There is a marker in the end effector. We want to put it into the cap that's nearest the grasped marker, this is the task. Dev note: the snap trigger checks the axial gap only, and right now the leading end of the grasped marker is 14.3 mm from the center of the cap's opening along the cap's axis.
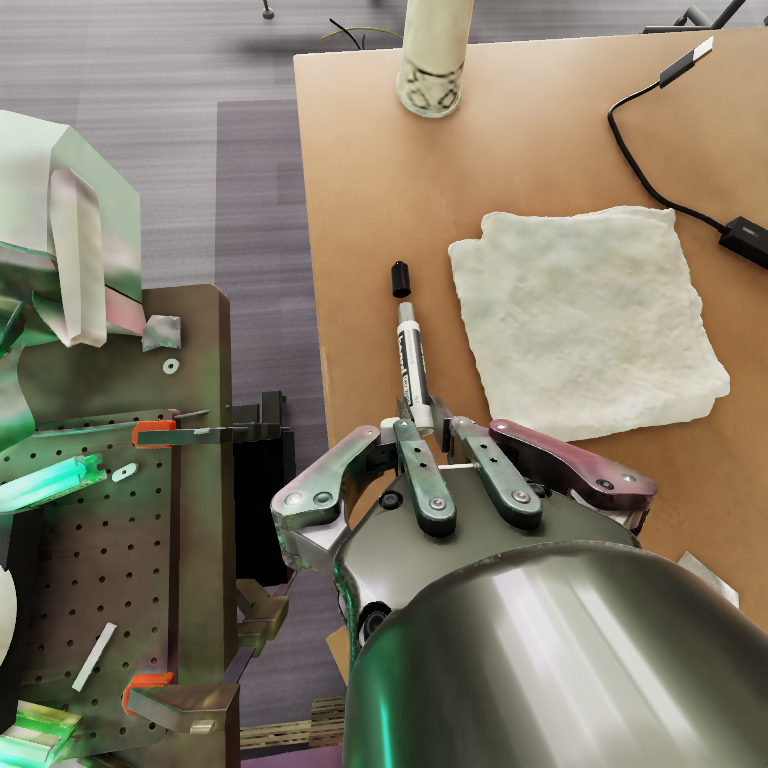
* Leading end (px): (405,307)
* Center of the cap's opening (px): (401,293)
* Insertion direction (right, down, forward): [-0.07, -0.98, 0.17]
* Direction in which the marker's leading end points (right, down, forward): [-0.05, -0.86, 0.50]
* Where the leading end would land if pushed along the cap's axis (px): (404,292)

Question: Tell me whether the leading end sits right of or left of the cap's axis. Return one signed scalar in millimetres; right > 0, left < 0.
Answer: +2

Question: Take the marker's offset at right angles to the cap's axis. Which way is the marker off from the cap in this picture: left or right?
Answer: right

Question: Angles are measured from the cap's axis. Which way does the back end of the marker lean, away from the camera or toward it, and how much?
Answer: Toward the camera, 21 degrees.

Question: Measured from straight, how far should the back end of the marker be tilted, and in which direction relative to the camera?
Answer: 21°, away from the camera
